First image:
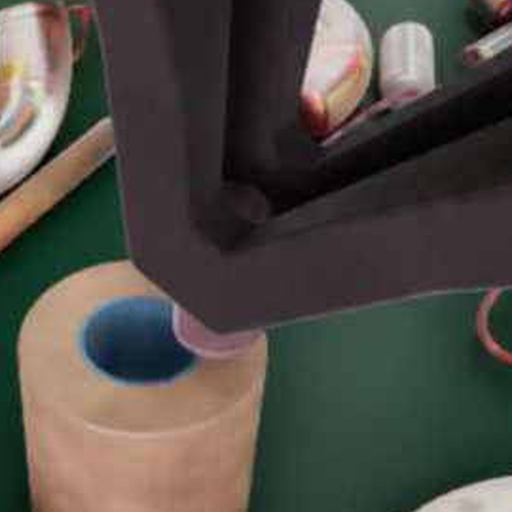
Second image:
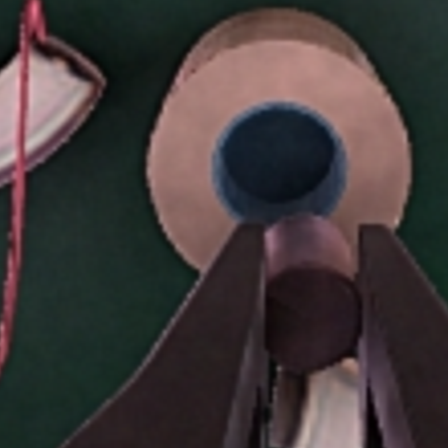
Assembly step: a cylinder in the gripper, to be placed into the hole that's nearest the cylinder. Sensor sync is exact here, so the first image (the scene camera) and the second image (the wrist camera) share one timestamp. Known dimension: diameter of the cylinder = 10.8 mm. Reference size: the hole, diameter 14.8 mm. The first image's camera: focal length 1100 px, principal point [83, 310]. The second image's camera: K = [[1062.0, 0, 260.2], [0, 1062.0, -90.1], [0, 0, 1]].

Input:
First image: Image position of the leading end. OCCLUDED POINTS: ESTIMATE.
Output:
[217, 331]
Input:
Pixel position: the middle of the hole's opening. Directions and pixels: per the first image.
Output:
[141, 339]
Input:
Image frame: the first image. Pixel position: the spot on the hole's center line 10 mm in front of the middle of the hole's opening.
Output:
[142, 279]
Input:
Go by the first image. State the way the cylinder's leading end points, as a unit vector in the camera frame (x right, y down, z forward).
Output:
[0.04, 0.74, 0.67]
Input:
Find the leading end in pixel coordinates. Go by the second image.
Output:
[303, 258]
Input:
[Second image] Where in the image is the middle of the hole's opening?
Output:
[279, 169]
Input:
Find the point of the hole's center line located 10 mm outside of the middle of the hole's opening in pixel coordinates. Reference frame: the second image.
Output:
[280, 192]
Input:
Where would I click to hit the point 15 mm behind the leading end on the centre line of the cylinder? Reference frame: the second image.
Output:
[308, 305]
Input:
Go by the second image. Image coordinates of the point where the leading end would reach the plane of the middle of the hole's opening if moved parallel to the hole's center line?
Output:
[302, 245]
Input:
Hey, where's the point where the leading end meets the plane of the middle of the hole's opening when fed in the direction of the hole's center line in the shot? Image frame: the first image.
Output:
[215, 356]
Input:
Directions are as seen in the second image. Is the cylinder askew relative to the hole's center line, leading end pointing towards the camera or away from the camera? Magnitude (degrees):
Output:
away, 2°
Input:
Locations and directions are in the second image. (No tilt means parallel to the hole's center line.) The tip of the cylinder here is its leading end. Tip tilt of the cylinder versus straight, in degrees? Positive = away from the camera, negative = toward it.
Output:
+2°
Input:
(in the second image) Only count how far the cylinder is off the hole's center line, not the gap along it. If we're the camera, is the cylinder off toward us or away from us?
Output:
away from us
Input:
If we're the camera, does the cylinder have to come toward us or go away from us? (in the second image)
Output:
toward us
